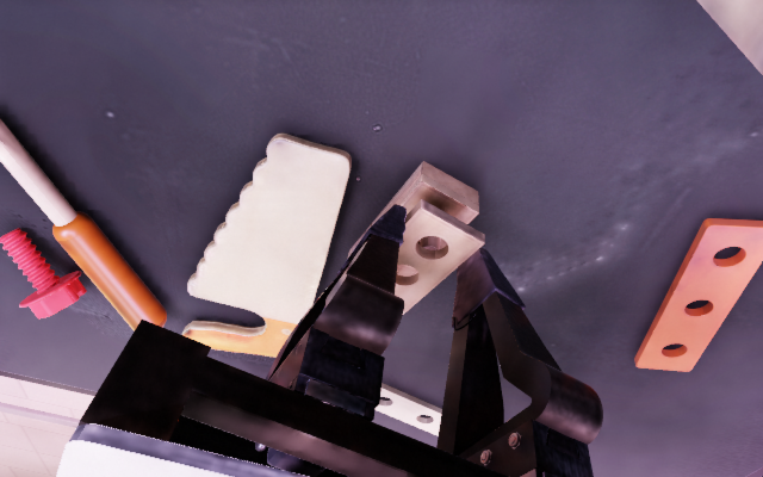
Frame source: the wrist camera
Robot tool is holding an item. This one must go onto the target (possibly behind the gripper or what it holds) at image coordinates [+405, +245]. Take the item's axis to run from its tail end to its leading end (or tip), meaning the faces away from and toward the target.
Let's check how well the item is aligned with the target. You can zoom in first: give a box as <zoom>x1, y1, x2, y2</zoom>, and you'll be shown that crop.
<zoom>260, 110, 530, 380</zoom>
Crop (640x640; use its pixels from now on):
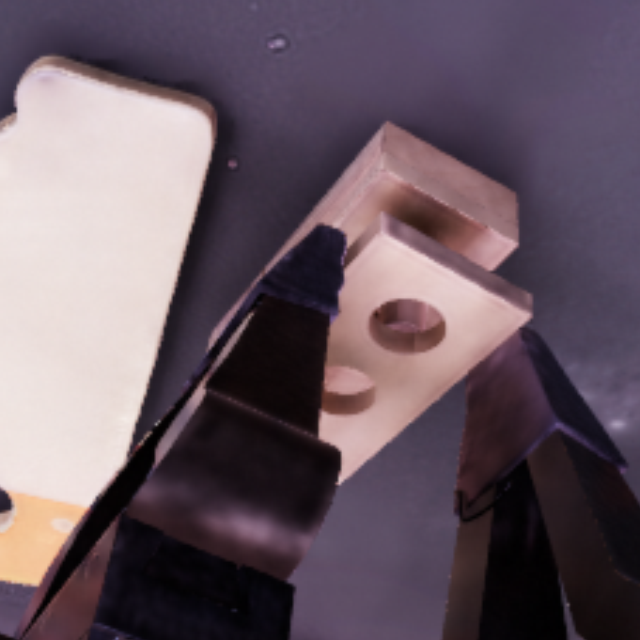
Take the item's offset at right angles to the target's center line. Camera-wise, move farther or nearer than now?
Farther
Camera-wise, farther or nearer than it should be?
Nearer
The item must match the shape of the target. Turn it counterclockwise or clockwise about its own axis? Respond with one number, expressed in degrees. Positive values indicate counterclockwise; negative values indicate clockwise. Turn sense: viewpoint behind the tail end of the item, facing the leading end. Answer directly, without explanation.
1
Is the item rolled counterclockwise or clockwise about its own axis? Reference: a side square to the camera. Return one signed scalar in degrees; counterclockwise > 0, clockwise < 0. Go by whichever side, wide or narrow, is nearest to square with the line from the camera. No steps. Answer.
-28
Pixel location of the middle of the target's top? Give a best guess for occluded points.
(345, 321)
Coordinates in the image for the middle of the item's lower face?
(339, 370)
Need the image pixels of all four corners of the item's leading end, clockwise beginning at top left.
(382, 209), (531, 294), (305, 496), (176, 434)
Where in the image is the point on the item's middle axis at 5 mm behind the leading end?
(336, 392)
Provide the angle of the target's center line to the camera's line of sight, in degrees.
44°
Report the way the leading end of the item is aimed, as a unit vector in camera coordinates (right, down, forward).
[0.13, -0.69, 0.71]
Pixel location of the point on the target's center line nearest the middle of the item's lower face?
(334, 405)
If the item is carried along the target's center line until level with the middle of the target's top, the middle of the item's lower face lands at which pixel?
(349, 287)
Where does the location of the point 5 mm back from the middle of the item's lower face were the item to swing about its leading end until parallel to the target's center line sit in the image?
(336, 391)
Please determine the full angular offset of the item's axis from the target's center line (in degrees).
1°
